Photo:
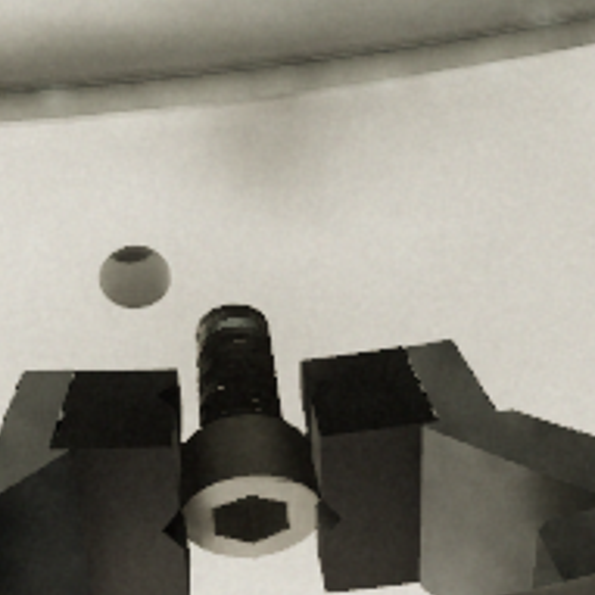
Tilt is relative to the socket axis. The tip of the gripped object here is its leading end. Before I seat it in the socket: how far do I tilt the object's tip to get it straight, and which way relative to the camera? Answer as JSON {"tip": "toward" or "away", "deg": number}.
{"tip": "away", "deg": 9}

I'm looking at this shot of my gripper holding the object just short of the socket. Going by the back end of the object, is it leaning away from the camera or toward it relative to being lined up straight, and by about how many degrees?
Away from the camera, 9°

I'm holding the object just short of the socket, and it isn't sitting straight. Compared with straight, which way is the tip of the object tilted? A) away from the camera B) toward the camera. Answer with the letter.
B

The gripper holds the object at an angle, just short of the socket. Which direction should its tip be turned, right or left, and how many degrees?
Left, 7 degrees

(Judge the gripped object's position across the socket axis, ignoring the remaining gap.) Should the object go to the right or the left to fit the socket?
It should go to the left.

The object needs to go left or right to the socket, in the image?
Left

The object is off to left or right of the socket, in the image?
Right
